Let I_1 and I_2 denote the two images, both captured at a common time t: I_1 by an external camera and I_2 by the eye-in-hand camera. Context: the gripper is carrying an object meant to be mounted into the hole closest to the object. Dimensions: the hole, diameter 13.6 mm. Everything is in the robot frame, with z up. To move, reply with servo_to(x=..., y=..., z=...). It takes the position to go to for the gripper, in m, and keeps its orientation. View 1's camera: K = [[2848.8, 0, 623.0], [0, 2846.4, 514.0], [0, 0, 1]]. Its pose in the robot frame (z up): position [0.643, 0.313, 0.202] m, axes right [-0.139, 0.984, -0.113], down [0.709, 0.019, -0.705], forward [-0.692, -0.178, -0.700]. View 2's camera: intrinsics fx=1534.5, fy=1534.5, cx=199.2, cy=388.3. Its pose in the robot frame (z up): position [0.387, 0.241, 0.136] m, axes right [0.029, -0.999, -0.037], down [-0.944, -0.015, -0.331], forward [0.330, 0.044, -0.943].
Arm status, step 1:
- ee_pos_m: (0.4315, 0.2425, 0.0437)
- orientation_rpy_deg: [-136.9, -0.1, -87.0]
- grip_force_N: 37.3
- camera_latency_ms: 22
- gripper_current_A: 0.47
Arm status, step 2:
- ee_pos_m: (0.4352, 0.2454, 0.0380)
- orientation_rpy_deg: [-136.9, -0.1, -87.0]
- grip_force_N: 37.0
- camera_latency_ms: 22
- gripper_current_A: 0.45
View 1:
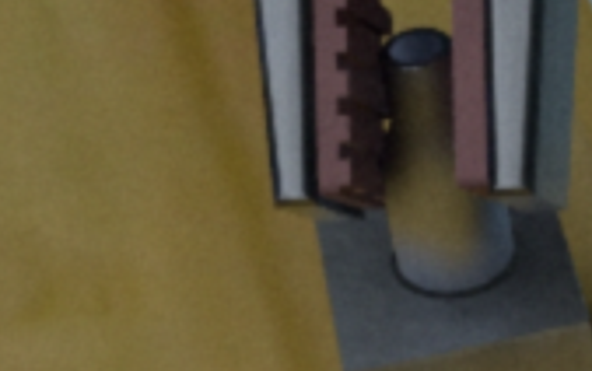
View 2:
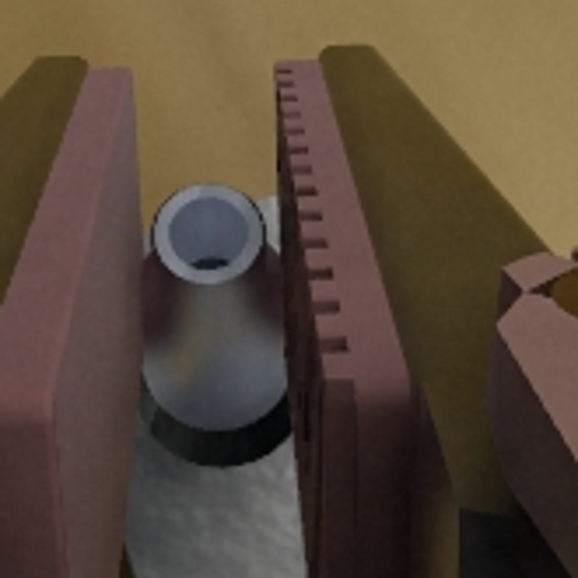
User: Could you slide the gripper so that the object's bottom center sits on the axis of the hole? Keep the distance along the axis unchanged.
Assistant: servo_to(x=0.4335, y=0.2451, z=0.0380)
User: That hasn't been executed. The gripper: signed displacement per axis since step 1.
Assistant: (0.0037, 0.0029, -0.0057)
